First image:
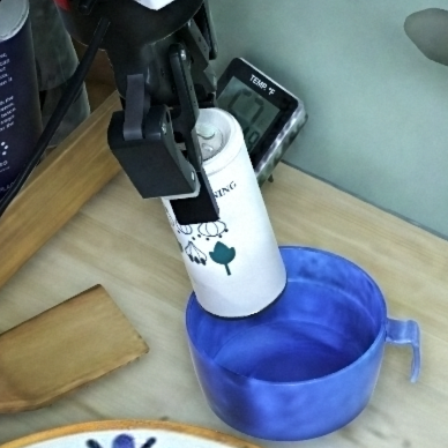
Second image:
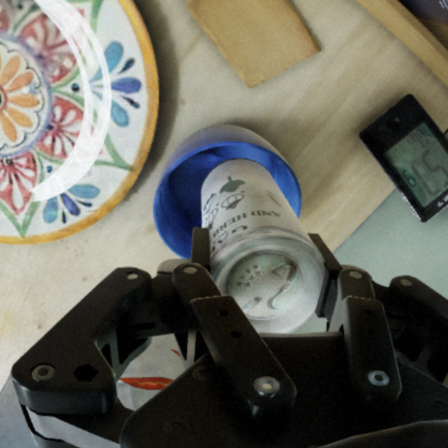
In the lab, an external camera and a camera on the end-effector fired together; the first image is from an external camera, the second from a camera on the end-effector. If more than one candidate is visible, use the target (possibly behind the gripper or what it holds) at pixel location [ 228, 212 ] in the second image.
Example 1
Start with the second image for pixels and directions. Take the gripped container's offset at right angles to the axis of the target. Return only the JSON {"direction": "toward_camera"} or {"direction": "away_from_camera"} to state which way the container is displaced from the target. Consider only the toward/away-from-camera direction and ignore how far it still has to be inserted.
{"direction": "toward_camera"}

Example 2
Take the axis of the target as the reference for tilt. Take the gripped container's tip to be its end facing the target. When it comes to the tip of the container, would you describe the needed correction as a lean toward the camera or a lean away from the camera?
Toward

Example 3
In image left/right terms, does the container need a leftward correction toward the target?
Yes

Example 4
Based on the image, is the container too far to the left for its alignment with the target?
No

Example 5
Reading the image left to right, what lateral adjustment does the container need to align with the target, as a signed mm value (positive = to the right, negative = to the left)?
-9.5 mm
